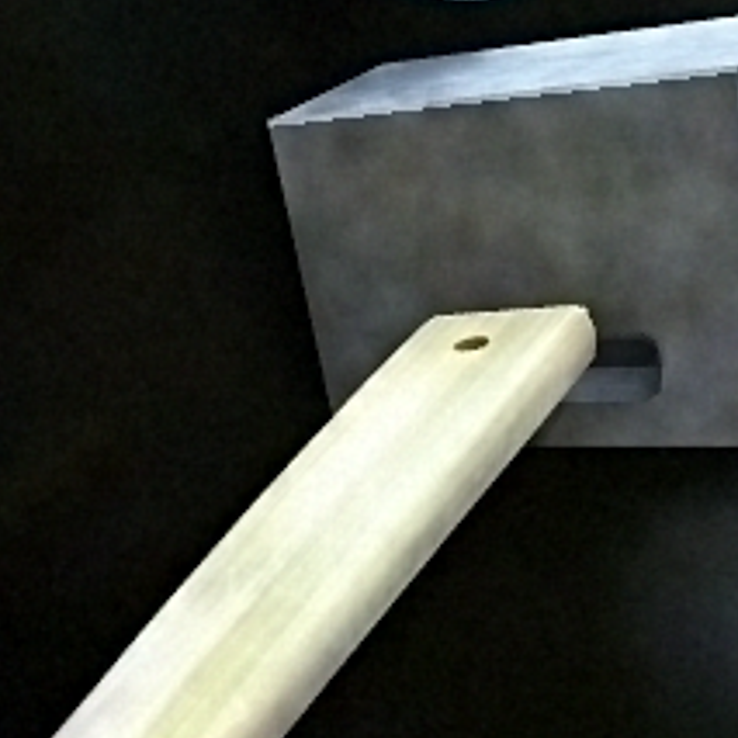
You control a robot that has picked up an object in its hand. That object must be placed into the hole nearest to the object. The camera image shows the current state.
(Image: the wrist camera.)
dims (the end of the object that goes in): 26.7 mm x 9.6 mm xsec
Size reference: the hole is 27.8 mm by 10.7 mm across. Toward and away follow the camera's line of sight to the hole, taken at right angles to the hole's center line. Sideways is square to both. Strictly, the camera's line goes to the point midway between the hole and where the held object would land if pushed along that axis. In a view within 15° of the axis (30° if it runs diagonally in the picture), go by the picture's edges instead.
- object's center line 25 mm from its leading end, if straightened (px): (431, 398)
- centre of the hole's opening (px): (574, 367)

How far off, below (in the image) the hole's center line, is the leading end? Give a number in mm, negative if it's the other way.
-9.5

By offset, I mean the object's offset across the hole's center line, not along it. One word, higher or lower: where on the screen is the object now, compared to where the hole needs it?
higher
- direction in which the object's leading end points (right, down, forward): [0.46, -0.57, 0.68]
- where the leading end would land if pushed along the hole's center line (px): (541, 311)
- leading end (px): (512, 334)
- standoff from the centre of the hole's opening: 9.6 mm

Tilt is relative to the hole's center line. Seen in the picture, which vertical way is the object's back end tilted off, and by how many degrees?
Down, 6.9°

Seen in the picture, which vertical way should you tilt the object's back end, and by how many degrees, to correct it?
Up, 6.9°
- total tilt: 7.0°
